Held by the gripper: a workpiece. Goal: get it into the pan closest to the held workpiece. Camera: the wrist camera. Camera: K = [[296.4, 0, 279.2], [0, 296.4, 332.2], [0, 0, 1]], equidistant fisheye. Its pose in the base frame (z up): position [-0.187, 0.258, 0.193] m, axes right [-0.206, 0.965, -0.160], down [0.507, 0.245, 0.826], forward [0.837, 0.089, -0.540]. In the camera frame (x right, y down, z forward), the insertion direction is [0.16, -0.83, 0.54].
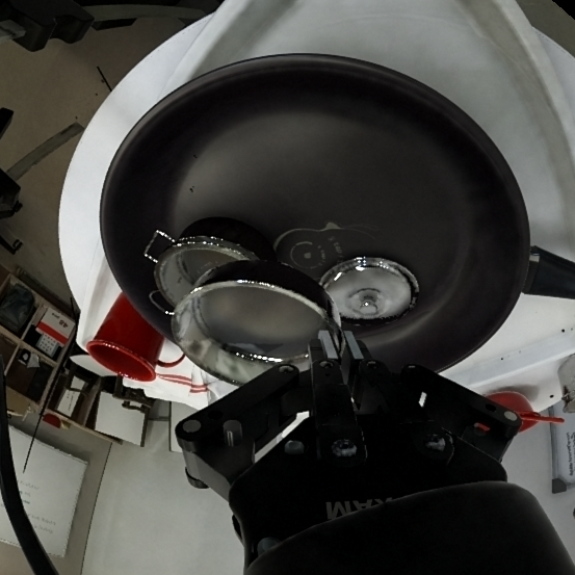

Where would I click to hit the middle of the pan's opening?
(303, 302)

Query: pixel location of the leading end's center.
(263, 317)

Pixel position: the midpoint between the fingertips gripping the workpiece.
(332, 345)

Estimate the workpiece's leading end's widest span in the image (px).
144

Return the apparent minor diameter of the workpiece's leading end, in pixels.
97

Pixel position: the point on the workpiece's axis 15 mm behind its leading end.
(259, 336)

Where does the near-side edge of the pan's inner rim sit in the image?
(361, 72)

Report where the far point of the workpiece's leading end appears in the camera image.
(259, 357)

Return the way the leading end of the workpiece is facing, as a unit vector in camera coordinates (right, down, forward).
[0.14, -0.77, 0.63]

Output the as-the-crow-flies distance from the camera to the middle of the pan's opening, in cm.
20.9 cm

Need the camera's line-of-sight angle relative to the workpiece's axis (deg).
49.0

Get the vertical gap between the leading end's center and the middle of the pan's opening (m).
0.0299

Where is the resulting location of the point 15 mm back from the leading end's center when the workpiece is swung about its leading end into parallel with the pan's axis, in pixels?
(258, 337)

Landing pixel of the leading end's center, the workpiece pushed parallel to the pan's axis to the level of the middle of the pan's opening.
(272, 280)

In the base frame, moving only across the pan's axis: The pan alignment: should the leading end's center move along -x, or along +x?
+x

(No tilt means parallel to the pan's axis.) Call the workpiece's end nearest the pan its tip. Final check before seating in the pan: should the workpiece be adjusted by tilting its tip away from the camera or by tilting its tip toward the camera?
It should be adjusted by tilting its tip 6.0° toward the camera.

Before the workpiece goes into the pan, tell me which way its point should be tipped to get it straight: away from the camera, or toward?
Toward

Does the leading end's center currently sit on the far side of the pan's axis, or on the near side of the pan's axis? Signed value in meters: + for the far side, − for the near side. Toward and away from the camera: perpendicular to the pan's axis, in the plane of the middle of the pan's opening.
-0.0165

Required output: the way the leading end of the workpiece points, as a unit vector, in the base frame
[0.10, 0.00, -0.99]

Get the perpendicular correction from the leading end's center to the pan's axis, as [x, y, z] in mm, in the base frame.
[13.8, 25.4, 0.0]

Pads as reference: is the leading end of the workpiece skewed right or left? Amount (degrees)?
6.7° right

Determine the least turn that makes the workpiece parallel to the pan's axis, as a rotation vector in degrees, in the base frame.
[0, 6, 0]
